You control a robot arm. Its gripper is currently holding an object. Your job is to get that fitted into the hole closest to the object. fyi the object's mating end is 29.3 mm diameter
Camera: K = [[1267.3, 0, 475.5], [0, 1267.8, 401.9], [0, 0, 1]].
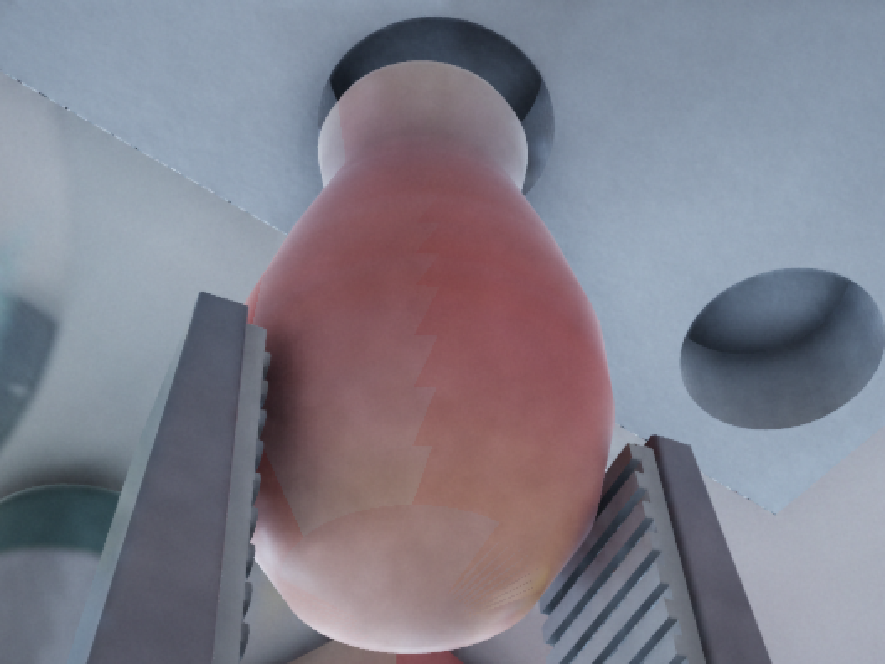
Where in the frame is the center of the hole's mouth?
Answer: (436, 129)

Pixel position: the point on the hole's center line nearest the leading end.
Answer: (437, 144)

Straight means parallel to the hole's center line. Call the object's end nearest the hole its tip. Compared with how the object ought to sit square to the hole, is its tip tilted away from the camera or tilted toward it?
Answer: Toward it

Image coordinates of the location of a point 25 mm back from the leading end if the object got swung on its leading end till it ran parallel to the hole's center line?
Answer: (423, 244)

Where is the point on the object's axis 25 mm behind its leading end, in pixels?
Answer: (421, 268)

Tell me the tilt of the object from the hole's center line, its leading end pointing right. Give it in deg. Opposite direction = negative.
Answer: 1

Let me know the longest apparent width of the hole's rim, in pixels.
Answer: 237

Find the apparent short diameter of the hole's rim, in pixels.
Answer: 212

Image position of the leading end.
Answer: (423, 144)

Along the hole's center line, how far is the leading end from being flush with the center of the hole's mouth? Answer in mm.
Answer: 4.2 mm

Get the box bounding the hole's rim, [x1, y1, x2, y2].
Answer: [317, 16, 554, 230]

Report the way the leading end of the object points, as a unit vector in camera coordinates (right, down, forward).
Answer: [-0.02, -0.74, 0.67]

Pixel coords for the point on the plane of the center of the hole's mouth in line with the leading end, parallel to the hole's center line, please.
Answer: (423, 129)

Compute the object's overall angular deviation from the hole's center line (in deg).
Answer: 8
